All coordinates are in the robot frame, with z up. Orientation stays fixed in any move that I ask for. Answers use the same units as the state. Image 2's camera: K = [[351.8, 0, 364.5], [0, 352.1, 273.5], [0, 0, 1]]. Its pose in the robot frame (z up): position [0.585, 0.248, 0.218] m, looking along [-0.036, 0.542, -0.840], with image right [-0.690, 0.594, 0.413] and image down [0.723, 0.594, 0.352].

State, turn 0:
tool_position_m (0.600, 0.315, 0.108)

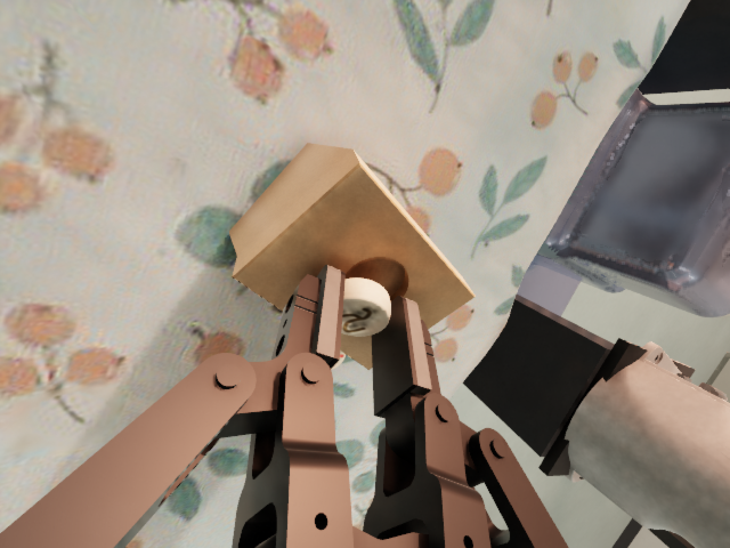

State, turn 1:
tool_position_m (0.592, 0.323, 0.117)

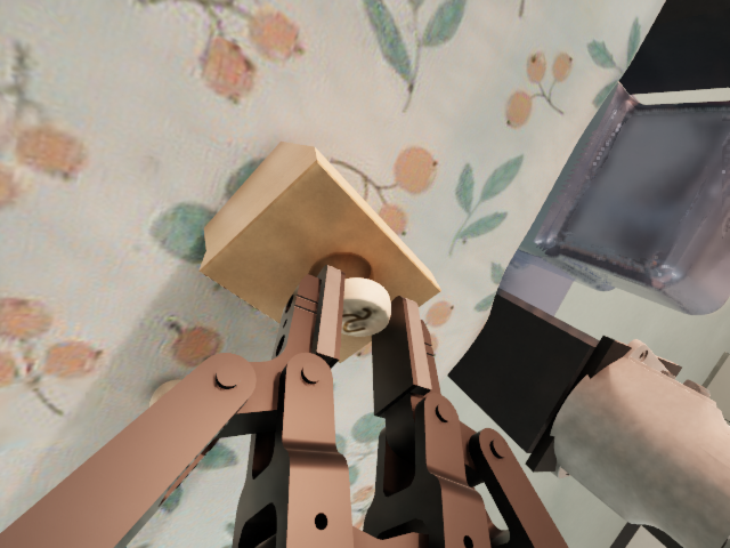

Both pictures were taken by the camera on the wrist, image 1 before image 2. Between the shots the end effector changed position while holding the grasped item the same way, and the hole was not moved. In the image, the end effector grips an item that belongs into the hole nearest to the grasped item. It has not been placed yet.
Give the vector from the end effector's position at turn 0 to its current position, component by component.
(-0.008, 0.008, 0.009)
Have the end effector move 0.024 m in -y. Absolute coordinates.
(0.592, 0.299, 0.117)
